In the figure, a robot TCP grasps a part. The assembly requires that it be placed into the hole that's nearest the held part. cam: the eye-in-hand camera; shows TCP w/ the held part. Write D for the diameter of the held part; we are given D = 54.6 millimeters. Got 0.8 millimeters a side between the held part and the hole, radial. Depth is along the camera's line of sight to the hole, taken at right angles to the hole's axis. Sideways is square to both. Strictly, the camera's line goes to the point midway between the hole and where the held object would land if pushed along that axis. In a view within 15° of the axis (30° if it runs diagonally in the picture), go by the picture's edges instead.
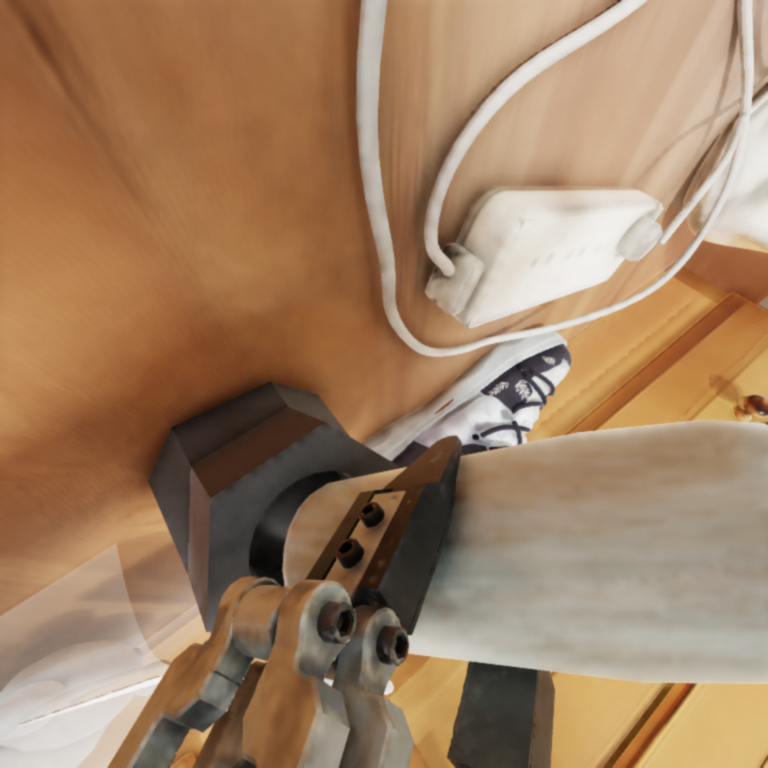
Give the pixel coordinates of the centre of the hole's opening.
(319, 538)
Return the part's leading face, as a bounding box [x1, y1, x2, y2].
[281, 484, 381, 640]
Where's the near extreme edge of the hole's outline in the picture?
(276, 496)
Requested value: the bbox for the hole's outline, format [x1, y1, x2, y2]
[248, 470, 376, 608]
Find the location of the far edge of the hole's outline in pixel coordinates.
(355, 574)
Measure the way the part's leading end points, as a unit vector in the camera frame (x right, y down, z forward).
[-0.79, 0.28, 0.54]
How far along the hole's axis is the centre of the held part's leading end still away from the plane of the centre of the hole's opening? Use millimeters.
14.6 mm
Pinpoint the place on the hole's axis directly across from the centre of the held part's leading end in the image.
(336, 555)
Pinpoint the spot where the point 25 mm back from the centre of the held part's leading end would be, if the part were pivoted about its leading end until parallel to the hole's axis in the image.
(375, 592)
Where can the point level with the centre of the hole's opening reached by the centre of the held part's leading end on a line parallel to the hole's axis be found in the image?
(321, 539)
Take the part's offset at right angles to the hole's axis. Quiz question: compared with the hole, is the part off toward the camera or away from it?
Away from it
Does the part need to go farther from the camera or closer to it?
Closer to the camera, by 0.8 mm.
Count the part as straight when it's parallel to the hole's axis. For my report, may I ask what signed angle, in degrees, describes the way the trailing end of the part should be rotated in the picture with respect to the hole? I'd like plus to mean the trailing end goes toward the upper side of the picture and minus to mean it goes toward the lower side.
-30°
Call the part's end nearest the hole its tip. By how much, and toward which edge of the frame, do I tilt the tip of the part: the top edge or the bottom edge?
30° toward the top edge
